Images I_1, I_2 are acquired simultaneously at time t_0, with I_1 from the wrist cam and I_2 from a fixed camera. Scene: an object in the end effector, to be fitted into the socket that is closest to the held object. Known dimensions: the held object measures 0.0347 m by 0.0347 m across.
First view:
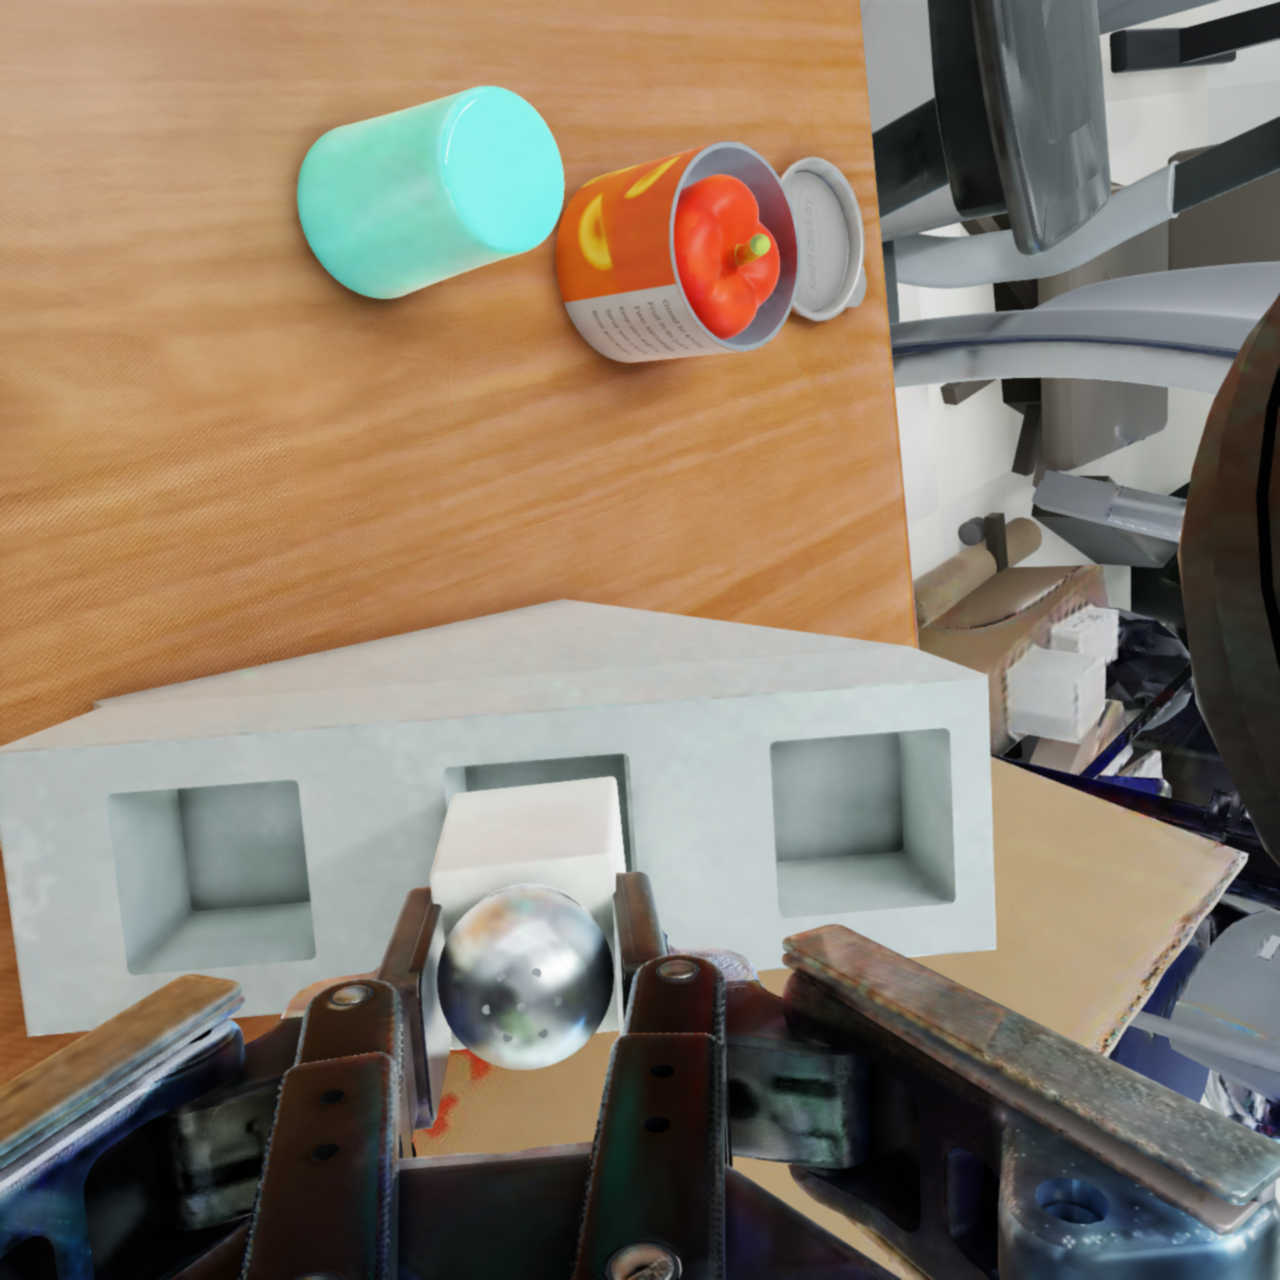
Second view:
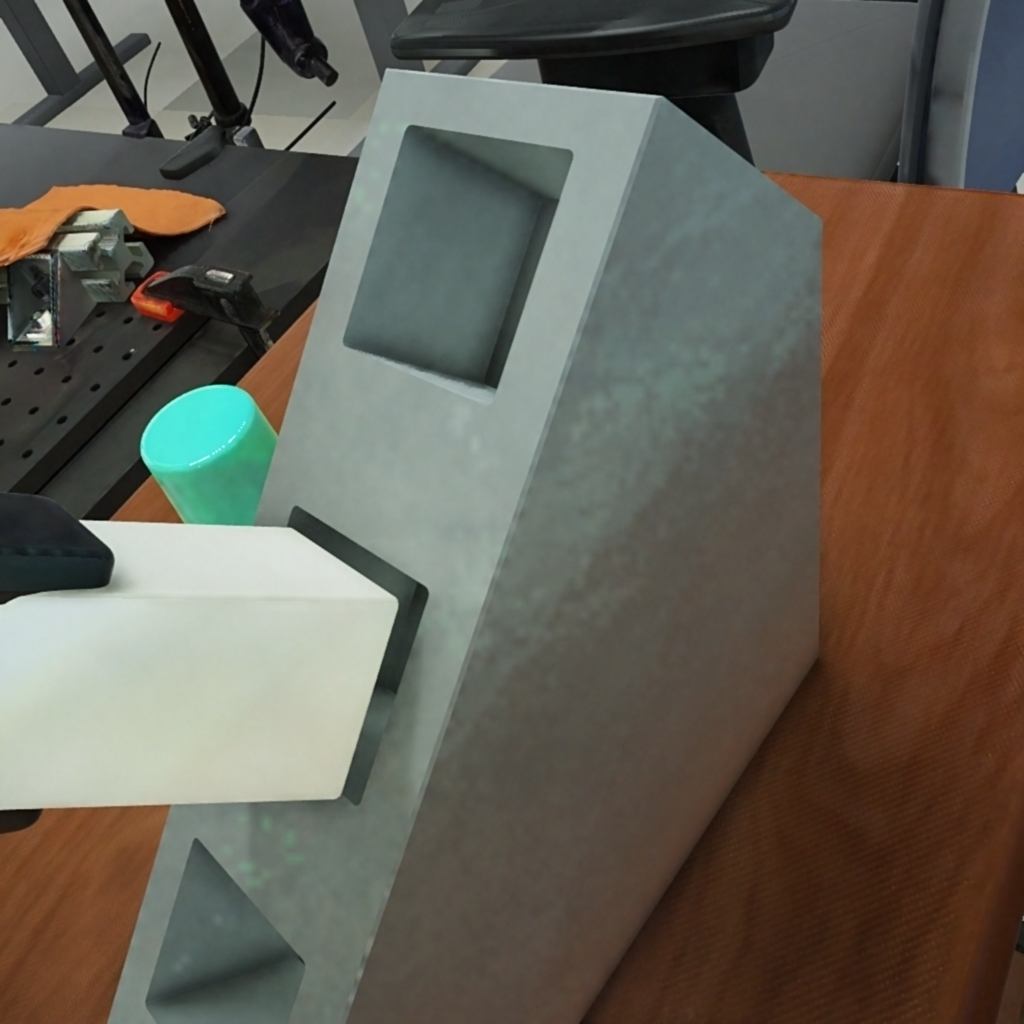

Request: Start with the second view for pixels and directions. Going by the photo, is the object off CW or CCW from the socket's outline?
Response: It's off 2° CCW.
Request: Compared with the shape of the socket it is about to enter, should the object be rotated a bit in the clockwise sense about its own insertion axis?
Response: Yes
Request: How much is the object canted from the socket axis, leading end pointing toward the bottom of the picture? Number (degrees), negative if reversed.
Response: 2
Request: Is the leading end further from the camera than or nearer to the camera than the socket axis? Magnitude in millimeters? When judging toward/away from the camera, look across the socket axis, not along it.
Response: 1.8 mm nearer
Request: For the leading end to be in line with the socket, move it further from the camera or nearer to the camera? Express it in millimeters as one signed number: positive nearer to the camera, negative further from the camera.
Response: -1.8
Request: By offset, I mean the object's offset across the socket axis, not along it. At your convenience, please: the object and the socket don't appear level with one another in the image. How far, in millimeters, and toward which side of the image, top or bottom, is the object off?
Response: Toward the bottom, 1.3 mm
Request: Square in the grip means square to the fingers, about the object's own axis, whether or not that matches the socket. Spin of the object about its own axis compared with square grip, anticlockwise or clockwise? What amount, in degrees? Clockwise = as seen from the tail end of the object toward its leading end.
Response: 2° anticlockwise
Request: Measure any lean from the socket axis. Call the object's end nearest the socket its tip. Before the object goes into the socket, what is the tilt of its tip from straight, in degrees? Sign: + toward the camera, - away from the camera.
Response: +4°
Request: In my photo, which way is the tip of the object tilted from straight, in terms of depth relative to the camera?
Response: Toward the camera
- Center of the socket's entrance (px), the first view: (543, 850)
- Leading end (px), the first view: (542, 865)
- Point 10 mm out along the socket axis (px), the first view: (541, 865)
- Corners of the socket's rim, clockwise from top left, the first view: (442, 767), (628, 752), (641, 930), (458, 946)
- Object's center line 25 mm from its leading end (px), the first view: (537, 898)
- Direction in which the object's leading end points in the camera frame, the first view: [-0.06, -0.03, 1.00]
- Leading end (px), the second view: (315, 656)
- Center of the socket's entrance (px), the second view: (324, 648)
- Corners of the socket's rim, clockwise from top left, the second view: (293, 503), (430, 589), (358, 809), (236, 696)
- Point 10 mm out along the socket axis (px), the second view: (276, 649)
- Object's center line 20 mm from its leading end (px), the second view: (206, 655)
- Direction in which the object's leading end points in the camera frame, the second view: [0.70, 0.11, 0.71]
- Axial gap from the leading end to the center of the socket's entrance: 3.5 mm
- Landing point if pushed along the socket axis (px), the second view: (331, 655)
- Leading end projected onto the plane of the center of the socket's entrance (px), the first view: (542, 860)
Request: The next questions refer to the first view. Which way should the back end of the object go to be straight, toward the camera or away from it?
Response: Away from the camera, by 4°.
